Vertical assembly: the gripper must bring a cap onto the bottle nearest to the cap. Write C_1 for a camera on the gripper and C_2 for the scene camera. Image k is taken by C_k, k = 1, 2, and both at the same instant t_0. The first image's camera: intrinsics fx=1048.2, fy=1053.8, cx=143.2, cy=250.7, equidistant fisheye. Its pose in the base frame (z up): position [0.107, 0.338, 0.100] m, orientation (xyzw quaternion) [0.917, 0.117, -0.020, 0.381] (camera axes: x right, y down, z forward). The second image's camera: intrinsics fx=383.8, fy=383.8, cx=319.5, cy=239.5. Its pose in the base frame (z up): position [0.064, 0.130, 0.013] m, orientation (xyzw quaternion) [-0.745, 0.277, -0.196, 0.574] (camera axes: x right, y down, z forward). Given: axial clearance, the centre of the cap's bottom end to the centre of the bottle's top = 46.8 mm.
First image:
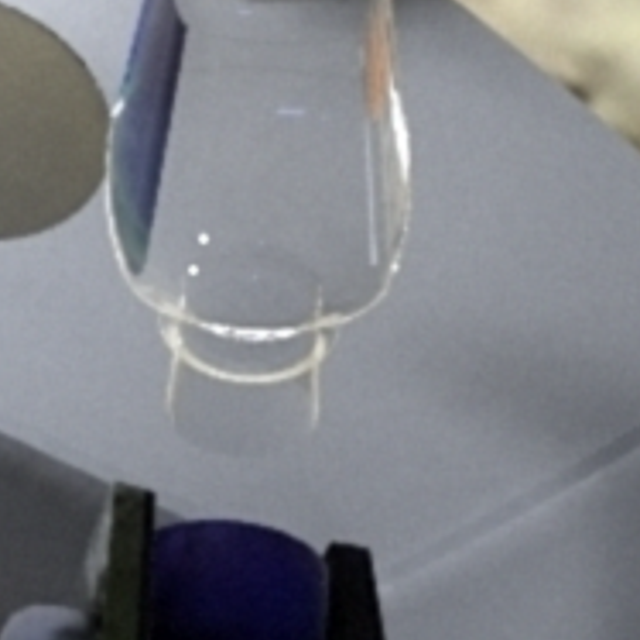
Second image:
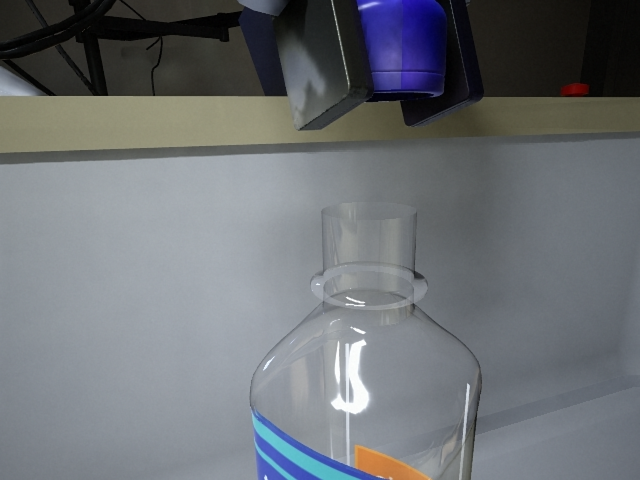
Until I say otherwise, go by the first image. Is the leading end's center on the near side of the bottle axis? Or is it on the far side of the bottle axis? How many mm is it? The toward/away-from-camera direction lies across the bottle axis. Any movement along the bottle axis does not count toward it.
Far side, 2 mm
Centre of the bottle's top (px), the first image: (248, 331)
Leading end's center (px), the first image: (227, 569)
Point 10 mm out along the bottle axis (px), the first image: (244, 374)
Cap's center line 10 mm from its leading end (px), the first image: (221, 627)
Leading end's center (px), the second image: (378, 97)
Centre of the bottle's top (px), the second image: (368, 274)
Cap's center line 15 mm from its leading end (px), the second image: (378, 30)
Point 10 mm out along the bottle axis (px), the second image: (368, 240)
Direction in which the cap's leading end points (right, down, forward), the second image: [0.03, 0.96, 0.27]
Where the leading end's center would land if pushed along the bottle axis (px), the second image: (375, 276)
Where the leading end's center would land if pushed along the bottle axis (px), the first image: (247, 340)
